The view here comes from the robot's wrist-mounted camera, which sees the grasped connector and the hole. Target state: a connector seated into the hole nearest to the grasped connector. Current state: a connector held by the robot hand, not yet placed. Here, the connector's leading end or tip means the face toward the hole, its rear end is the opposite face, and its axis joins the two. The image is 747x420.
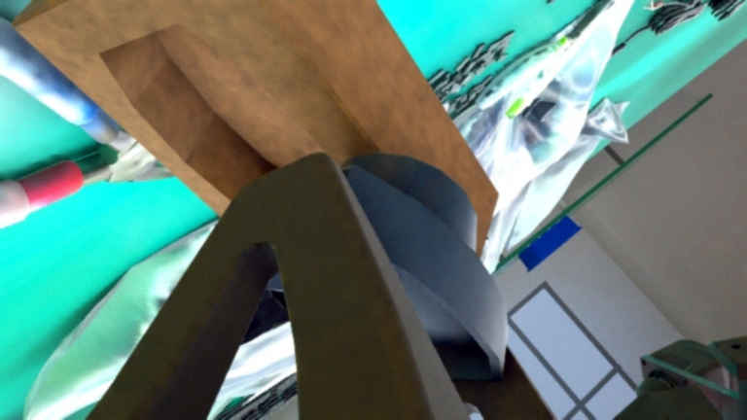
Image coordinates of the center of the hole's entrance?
[244, 152]

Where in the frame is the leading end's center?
[405, 197]

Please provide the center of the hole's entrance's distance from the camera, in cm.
12.6 cm

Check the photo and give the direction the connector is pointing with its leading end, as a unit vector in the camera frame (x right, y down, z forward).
[0.21, -0.83, 0.51]

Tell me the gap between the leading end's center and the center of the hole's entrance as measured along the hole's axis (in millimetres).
2.4 mm

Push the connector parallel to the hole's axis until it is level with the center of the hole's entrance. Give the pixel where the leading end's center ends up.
[410, 186]

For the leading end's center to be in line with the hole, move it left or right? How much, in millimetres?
left, 29.6 mm

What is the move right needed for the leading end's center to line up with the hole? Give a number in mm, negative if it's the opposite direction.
-29.6

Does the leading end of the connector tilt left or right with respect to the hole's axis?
left

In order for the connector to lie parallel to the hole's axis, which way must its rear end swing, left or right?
left

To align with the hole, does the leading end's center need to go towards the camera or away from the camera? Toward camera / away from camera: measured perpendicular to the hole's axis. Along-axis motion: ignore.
away

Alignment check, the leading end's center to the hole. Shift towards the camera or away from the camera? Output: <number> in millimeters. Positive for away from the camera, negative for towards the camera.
14.0
